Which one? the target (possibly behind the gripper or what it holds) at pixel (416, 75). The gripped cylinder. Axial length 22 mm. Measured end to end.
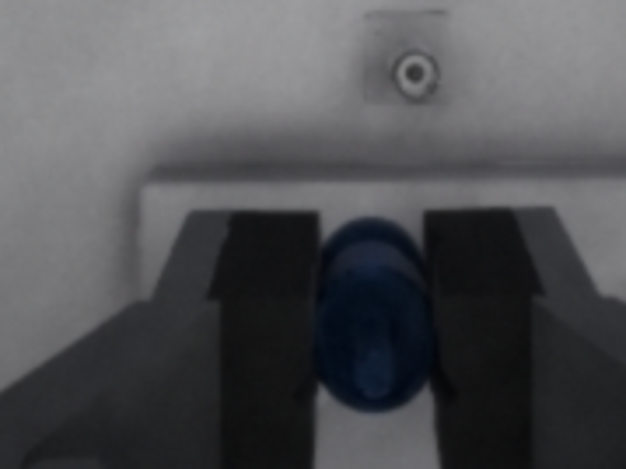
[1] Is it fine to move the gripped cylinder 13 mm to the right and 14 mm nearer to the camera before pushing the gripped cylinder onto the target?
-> No. Swing the gripped cylinder's rear end 6° further from the camera, pivoting on its leading end. Then make that move, and slide it straight on.
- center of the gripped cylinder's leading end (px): [370, 280]
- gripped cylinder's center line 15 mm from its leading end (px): [372, 338]
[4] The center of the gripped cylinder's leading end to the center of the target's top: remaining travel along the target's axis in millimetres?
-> Unclear from nearly end-on: about 32 to 46 mm. A side view would help.
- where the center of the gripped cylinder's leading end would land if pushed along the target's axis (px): [363, 177]
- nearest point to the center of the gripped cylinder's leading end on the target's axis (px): [444, 134]
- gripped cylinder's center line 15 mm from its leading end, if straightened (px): [375, 354]
